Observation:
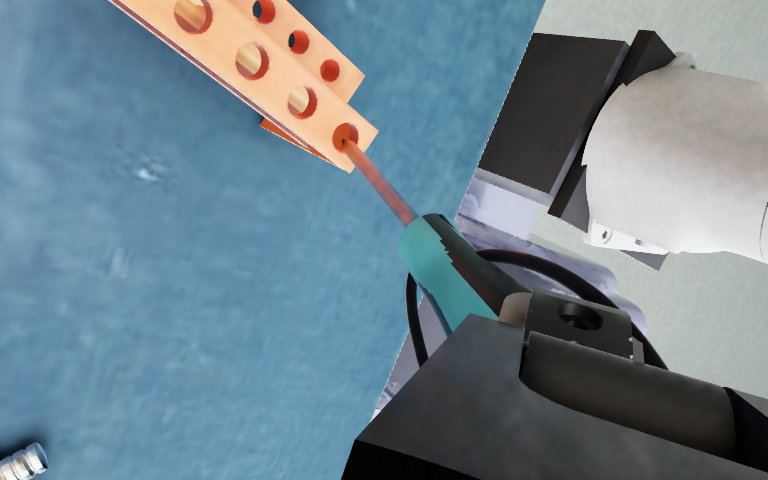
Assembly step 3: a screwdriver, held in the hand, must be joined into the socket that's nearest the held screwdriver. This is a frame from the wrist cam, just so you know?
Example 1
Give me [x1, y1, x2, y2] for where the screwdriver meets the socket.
[300, 100, 400, 200]
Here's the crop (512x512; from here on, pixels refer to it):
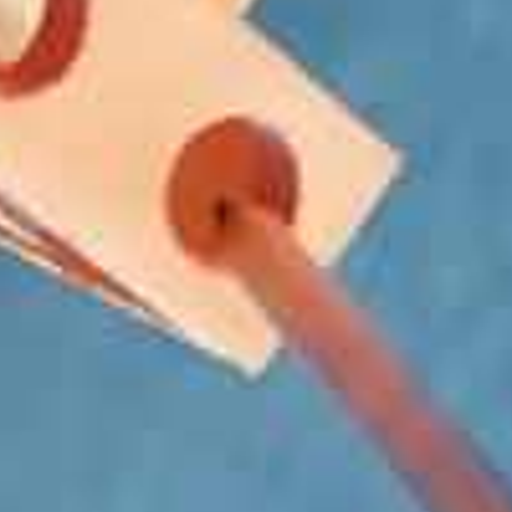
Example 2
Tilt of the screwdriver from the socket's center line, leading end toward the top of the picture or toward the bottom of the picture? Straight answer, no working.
Up
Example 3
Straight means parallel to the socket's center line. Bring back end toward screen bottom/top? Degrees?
Toward screen top, 10°
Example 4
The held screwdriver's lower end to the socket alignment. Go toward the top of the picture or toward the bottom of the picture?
Up
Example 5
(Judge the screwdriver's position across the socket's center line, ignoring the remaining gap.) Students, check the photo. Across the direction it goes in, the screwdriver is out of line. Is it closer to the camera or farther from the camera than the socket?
Closer
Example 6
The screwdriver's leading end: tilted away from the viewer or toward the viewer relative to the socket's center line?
Away
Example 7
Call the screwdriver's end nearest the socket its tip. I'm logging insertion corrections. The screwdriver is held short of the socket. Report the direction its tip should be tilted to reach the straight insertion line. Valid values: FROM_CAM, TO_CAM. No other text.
TO_CAM
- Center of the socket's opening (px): [235, 194]
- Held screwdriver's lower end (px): [224, 209]
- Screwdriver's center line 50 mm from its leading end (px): [413, 434]
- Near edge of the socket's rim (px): [174, 167]
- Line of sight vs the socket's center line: 32 degrees
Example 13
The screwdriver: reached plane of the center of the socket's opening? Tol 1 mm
Yes
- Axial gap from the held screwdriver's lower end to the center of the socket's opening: 0.8 mm
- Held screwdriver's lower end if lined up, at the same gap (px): [240, 196]
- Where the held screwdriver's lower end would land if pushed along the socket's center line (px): [220, 207]
